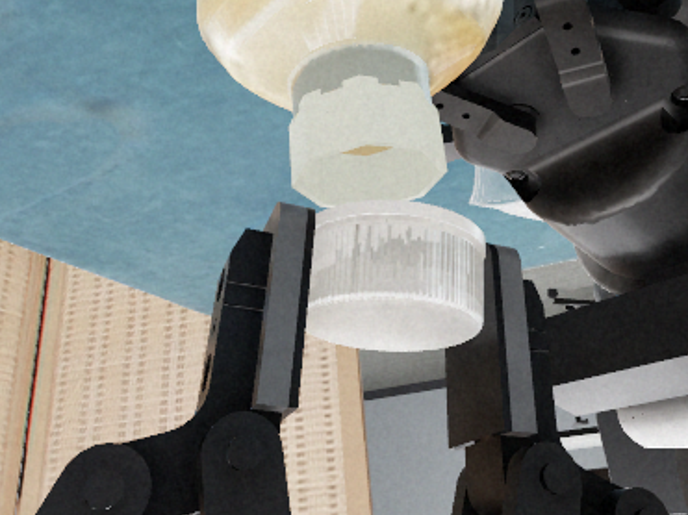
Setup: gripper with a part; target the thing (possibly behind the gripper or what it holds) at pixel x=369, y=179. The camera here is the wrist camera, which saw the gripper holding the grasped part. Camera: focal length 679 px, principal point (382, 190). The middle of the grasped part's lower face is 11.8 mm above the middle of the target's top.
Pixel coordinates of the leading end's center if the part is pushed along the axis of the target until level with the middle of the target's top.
(386, 188)

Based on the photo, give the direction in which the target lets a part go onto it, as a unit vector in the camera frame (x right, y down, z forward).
[-0.10, -0.90, 0.42]

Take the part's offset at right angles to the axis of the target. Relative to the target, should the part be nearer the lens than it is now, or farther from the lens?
Nearer

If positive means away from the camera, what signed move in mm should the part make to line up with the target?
-5 mm

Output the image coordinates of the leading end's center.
(392, 240)

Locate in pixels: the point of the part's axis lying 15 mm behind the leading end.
(389, 313)

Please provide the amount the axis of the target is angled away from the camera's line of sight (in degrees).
64°

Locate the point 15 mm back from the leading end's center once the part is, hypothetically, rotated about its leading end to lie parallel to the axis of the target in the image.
(400, 314)

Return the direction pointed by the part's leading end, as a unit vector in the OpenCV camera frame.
[0.05, -0.88, 0.47]

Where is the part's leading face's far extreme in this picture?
(394, 274)

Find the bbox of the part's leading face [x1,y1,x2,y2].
[300, 198, 484, 274]

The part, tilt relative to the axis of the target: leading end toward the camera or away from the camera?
Away
